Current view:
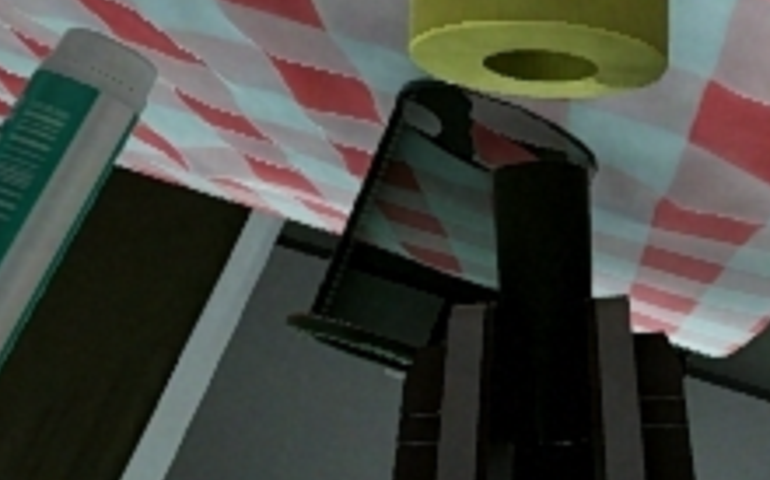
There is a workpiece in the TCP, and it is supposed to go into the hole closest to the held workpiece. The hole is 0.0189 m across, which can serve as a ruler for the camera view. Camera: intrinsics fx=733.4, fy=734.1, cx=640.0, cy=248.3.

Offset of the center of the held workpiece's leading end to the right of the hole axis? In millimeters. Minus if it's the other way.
+0.4
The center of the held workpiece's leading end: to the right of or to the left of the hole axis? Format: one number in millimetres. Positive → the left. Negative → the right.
-0.4
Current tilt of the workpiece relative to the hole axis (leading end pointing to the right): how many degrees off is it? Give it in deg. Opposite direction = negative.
-3.8
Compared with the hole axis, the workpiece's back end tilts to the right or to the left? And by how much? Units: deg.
Right, 3.8°
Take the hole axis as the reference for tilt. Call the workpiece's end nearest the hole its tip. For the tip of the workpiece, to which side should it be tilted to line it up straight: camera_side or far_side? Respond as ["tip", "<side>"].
["tip", "camera_side"]
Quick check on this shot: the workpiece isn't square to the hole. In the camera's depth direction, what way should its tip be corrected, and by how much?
Toward the camera, 3.6°
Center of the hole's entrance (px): [541, 67]
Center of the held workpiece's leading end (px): [540, 170]
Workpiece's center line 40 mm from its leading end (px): [551, 416]
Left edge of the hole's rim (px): [482, 63]
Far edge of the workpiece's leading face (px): [540, 179]
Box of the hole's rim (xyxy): [482, 49, 598, 82]
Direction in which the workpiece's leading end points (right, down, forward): [-0.05, -0.99, 0.09]
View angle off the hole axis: 74.4°
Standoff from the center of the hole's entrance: 17.2 mm
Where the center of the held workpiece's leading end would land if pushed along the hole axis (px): [543, 67]
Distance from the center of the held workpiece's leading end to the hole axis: 0.4 mm
